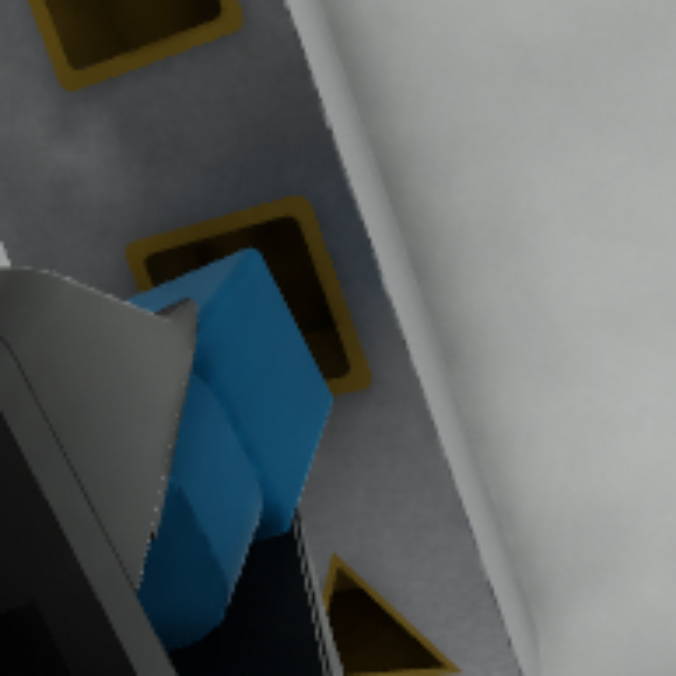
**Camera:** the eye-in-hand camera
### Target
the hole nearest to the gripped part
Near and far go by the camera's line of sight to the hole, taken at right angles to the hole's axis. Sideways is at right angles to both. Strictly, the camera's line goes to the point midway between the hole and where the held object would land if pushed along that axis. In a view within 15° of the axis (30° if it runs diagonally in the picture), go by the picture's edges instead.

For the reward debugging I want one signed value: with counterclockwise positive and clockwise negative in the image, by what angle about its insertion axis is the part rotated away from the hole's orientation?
7°

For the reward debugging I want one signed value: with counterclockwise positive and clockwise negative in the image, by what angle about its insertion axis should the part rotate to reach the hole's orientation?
-7°

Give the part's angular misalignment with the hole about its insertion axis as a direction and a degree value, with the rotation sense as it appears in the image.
anticlockwise 7 deg

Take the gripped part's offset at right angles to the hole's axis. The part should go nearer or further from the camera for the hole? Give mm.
Nearer, 2.5 mm.

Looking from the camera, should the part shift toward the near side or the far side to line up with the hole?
Near side
